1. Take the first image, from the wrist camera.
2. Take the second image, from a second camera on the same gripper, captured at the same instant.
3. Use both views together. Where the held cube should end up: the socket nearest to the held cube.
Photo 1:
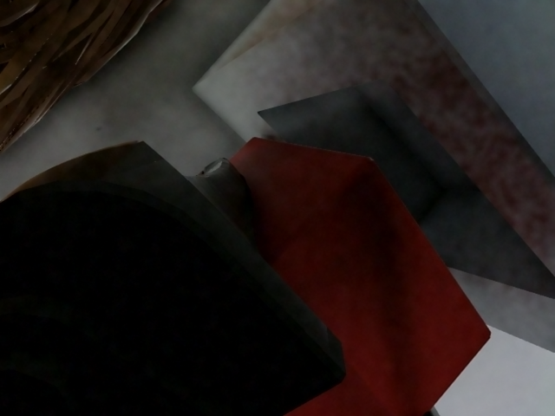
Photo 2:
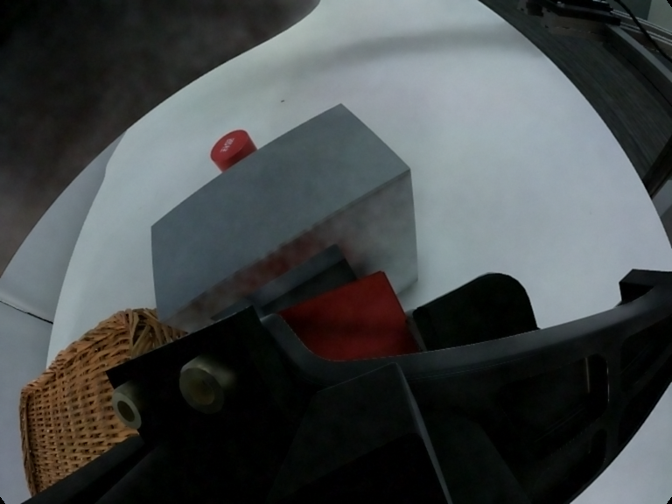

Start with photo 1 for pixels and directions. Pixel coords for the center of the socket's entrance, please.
x=392, y=194

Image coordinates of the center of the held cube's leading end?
x=362, y=224

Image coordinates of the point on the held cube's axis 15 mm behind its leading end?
x=317, y=273

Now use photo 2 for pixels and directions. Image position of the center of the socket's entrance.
x=298, y=304

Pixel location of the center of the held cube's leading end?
x=330, y=313

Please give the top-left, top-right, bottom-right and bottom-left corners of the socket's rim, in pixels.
x=208, y=318, x=336, y=242, x=365, y=292, x=275, y=343

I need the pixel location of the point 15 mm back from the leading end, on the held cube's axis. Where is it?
x=343, y=345

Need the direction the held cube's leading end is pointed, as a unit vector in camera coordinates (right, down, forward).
[-0.35, -0.80, 0.49]

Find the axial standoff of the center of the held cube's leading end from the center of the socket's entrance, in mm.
4.0

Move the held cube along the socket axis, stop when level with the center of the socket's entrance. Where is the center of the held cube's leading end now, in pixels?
x=326, y=305

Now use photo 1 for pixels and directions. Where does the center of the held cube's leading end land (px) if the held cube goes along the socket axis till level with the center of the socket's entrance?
x=373, y=211

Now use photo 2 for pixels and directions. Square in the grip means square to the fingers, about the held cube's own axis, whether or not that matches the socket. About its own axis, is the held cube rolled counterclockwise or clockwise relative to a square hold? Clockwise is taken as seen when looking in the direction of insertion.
clockwise

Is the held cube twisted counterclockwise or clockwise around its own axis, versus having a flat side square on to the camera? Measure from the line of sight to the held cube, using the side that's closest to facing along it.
counterclockwise

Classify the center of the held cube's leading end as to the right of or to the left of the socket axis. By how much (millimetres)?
10.6 mm right

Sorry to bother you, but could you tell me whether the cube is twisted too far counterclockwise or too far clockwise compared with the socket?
Clockwise

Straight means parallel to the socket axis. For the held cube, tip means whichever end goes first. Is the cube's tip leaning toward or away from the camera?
It's leaning toward the camera.

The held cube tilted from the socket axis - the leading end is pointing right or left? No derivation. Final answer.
right

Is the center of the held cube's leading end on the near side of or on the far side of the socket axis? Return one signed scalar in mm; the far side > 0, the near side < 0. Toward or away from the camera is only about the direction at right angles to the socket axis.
+13.9

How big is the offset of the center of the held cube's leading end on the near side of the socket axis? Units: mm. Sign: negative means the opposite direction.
-13.9
